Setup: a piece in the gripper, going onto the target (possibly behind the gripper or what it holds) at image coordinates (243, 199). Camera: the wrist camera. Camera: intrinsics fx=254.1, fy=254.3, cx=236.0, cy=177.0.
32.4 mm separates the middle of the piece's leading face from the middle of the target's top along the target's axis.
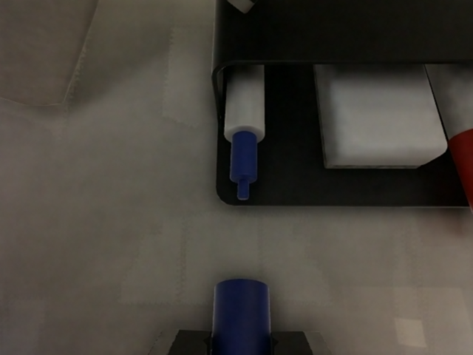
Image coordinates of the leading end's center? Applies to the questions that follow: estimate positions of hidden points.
[241, 288]
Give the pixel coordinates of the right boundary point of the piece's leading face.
[268, 289]
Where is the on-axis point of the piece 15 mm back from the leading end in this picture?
[241, 338]
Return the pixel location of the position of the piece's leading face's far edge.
[241, 297]
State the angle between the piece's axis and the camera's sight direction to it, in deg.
72.1°
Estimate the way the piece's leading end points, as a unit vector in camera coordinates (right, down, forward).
[0.02, -0.75, 0.66]
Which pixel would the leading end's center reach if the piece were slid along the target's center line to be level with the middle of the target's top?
[242, 199]
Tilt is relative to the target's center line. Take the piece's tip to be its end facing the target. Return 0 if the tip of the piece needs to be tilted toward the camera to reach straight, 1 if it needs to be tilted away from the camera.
0
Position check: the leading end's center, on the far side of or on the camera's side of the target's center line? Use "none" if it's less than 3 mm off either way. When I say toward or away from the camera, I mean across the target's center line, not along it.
none
